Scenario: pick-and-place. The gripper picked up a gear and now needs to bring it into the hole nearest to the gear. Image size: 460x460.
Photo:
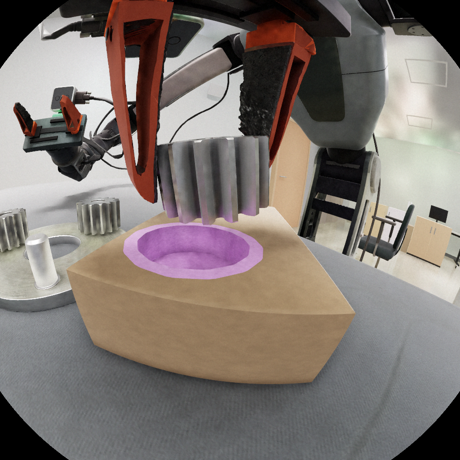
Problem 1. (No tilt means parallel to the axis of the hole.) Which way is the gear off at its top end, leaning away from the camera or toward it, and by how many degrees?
Toward the camera, 10°

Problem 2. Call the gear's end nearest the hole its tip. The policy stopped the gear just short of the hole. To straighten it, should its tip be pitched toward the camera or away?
Its tip should be pitched toward the camera.

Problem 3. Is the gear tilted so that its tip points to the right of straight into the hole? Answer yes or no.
yes

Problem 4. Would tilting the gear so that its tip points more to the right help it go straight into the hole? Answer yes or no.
no

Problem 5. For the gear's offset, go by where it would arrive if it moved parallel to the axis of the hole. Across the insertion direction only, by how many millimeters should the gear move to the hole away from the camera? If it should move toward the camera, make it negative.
-3.3 mm

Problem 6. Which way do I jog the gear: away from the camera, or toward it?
toward

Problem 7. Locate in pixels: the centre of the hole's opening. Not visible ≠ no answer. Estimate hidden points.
[193, 241]

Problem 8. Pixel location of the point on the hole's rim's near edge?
[188, 269]

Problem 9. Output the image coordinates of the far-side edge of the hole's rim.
[196, 225]

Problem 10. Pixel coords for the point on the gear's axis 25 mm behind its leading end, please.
[210, 138]

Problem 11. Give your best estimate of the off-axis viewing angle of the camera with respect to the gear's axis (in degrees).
70°

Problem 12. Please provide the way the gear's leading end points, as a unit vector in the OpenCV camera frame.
[0.06, 0.88, 0.48]

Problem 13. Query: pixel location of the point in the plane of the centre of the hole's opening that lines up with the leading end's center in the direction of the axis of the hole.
[213, 240]

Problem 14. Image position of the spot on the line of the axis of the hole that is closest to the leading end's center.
[195, 201]
